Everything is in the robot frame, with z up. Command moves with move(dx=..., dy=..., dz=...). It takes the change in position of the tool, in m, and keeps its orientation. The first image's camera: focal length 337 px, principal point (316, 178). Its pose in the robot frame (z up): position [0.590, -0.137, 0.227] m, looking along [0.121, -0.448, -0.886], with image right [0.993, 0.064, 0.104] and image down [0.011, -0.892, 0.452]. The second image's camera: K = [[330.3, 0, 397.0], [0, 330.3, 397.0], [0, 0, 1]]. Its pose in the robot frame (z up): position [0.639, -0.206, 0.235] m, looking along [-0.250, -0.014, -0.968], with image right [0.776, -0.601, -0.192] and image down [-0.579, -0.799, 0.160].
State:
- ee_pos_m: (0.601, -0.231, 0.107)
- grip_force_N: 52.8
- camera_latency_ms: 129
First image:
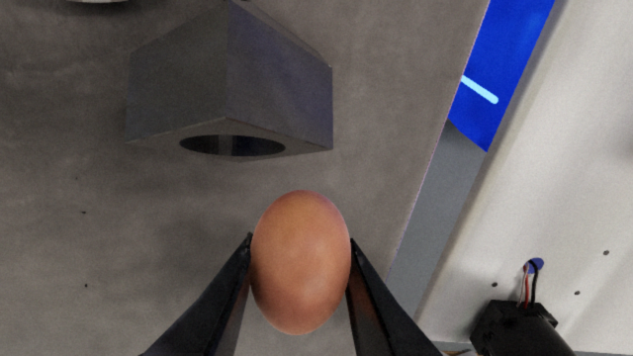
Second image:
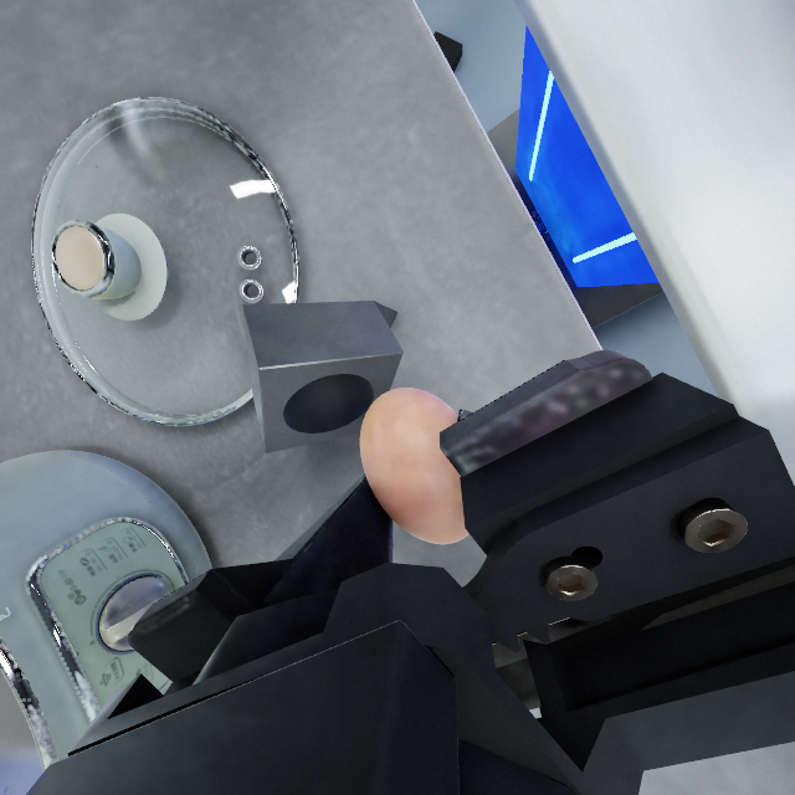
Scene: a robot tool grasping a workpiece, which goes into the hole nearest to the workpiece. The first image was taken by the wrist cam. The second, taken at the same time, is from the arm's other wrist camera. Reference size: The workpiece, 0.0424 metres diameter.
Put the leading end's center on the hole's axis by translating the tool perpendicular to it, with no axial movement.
move(dx=-0.030, dy=-0.003, dz=-0.005)
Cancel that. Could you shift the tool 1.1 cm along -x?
move(dx=-0.011, dy=0.000, dz=0.000)
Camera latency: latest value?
129 ms
